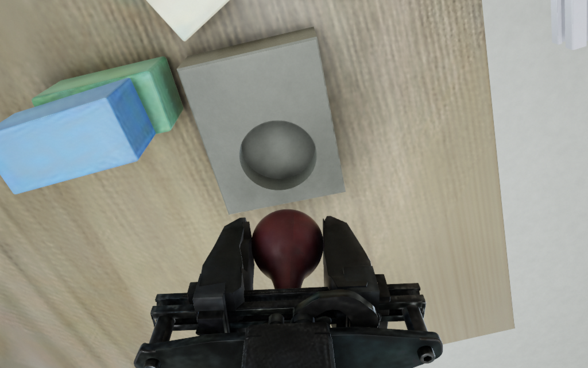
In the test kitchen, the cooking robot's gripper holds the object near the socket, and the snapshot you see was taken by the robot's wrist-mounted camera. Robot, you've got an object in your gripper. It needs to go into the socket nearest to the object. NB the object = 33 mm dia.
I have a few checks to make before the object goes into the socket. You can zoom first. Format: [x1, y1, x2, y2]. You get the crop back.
[120, 20, 410, 310]
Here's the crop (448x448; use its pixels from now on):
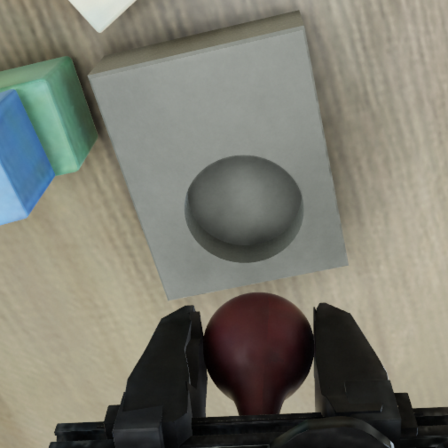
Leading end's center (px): (258, 326)
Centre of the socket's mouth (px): (244, 211)
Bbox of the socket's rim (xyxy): [184, 155, 303, 262]
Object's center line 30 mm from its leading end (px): (259, 402)
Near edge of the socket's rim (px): (244, 155)
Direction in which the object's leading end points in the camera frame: [-0.02, -0.59, 0.81]
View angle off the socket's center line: 26°
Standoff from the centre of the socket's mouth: 27.6 mm

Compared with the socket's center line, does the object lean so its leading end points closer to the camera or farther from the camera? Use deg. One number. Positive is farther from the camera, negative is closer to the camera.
-7

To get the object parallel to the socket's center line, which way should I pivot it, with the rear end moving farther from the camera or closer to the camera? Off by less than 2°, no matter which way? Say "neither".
Closer

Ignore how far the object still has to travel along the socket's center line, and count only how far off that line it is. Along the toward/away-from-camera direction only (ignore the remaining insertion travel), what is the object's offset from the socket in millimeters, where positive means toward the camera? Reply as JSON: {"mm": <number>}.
{"mm": -25.6}

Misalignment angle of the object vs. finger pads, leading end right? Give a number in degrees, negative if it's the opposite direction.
0

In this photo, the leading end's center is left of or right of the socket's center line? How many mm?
Right, 5.0 mm
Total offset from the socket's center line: 26.1 mm
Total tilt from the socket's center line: 7°
